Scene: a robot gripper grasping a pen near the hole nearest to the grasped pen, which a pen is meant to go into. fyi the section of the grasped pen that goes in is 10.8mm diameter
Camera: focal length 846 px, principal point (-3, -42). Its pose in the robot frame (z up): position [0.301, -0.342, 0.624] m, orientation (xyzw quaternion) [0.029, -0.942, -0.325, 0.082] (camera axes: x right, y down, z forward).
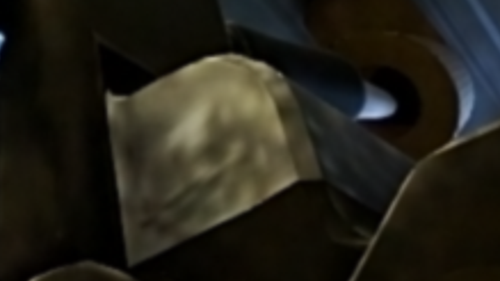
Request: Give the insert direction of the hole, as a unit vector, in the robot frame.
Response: [-0.66, 0.53, -0.53]
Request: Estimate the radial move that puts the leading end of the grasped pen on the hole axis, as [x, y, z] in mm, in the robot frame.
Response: [1.3, 0.7, -0.9]
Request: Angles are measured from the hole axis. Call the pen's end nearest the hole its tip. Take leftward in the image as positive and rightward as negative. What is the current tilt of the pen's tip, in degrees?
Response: -14°
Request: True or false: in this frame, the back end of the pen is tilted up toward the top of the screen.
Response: True
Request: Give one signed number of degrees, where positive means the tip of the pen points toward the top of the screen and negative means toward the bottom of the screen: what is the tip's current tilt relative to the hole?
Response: -8
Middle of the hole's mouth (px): (378, 102)
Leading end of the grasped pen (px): (387, 105)
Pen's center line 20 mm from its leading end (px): (327, 92)
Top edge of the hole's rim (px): (376, 64)
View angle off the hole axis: 8 deg
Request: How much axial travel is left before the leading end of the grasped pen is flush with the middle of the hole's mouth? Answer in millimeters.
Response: Unclear when looking along the axis: about 2 to 17 mm. A side view would settle it.
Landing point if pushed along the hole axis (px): (391, 103)
